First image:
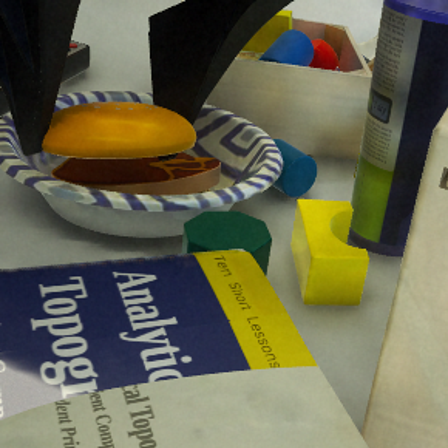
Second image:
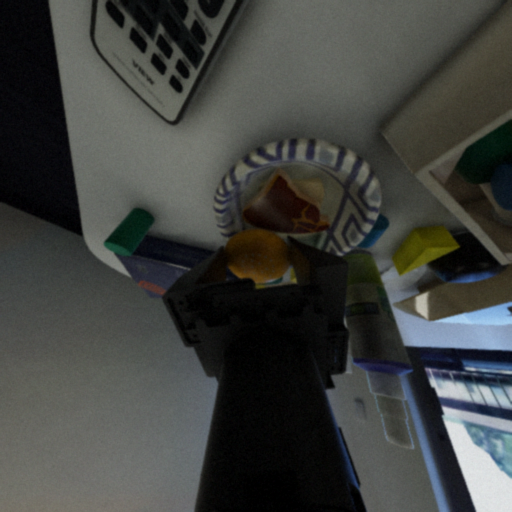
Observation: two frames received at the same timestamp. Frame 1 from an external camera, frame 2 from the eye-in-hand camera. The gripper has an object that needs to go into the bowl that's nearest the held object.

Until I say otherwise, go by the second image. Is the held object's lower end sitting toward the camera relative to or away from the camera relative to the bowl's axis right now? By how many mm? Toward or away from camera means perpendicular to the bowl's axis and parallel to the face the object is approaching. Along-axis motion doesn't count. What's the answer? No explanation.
Away, 32.1 mm
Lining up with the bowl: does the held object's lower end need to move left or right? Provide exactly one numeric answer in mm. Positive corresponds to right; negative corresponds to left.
29.0
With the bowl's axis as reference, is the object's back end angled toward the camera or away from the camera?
Toward
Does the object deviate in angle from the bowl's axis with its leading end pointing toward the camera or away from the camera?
Away
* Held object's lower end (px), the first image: (118, 147)
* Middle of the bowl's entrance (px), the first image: (143, 138)
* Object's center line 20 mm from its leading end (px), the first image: (114, 105)
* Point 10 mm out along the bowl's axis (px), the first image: (144, 121)
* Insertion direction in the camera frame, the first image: [-0.19, 0.82, 0.53]
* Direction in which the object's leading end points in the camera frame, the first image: [-0.04, 0.94, 0.35]
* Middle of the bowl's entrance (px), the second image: (287, 229)
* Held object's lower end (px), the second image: (257, 255)
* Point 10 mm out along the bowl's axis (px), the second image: (287, 237)
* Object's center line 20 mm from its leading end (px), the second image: (255, 267)
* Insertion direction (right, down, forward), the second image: [0.14, -0.82, 0.56]
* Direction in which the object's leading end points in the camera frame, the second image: [0.10, -0.64, 0.76]
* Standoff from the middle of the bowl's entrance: 12.2 mm
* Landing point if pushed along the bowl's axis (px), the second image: (258, 246)
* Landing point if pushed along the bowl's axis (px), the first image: (118, 170)
